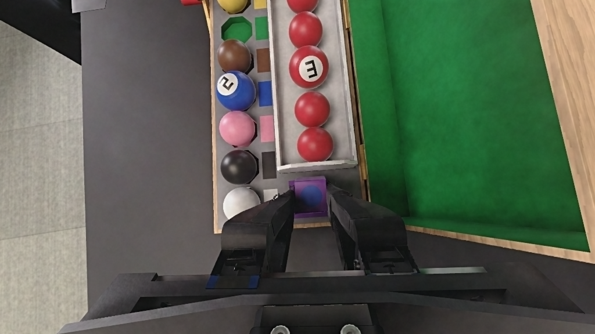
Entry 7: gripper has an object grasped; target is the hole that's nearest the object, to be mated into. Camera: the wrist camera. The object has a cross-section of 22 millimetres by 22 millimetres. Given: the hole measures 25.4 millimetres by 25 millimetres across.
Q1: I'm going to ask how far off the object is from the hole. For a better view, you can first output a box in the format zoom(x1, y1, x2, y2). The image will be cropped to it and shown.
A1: zoom(260, 150, 360, 250)
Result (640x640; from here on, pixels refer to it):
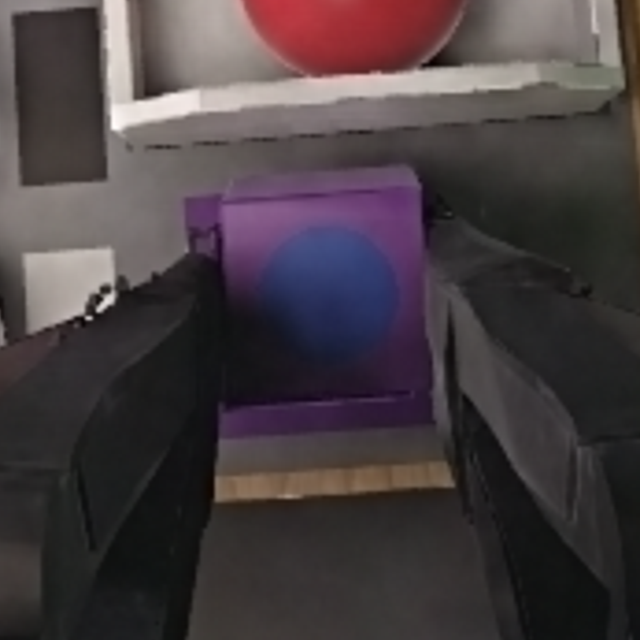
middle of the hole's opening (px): (310, 309)
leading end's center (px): (327, 260)
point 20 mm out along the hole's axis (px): (308, 309)
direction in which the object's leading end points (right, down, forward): [0.06, -0.07, 1.00]
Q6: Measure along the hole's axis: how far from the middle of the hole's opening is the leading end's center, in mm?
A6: Can't tell exactly when looking along the axis: probably 0 to 21 mm. A look from the side would help.
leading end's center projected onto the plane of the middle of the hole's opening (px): (327, 264)
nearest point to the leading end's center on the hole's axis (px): (309, 309)
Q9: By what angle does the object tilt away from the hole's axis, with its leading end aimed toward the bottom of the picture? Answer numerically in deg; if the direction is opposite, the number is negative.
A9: -11.6
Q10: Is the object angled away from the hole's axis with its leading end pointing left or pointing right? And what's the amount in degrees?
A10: 0.0°
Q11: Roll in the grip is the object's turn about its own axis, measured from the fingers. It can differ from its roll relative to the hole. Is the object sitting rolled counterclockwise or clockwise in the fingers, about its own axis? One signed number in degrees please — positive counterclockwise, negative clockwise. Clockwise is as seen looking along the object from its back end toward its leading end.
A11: 1.2
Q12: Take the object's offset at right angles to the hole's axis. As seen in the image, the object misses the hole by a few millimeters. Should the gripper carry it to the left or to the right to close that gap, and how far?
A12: To the left, 2.3 mm
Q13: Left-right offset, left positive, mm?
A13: -2.3 mm
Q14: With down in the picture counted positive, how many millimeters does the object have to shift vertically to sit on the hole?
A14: 5.9 mm
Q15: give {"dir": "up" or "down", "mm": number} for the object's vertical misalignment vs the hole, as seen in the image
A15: {"dir": "up", "mm": 5.9}
